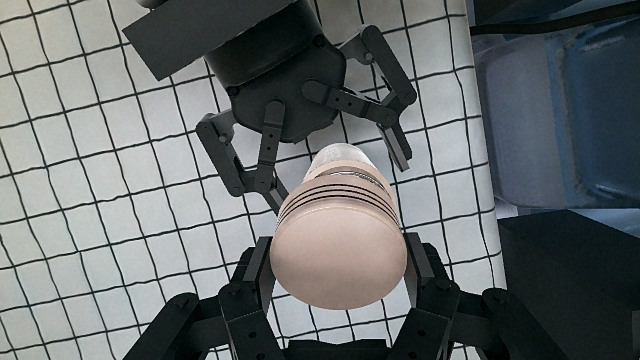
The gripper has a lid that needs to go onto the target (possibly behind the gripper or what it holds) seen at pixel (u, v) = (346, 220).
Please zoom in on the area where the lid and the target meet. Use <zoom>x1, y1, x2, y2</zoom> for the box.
<zoom>250, 140, 430, 320</zoom>
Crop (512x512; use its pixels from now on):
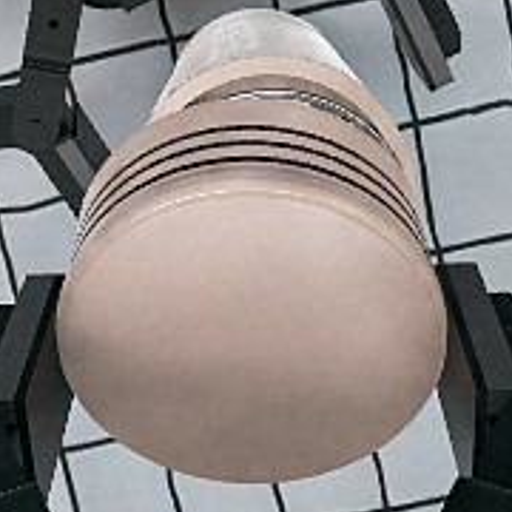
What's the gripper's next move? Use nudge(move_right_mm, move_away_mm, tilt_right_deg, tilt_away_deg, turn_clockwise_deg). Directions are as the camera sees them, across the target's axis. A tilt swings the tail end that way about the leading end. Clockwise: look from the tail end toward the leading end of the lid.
nudge(4.6, 0.0, 2, -19, 0)
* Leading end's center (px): (250, 249)
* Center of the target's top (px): (273, 228)
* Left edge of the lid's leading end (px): (79, 257)
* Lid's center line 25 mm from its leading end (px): (250, 342)
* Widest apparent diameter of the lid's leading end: 347 px
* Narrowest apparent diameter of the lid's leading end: 280 px
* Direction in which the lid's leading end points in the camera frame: [0.04, -0.49, 0.87]
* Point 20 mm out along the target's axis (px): (276, 259)
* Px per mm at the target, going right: 5.2
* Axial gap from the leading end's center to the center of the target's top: 13.1 mm
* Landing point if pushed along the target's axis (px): (249, 229)
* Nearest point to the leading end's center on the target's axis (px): (275, 248)
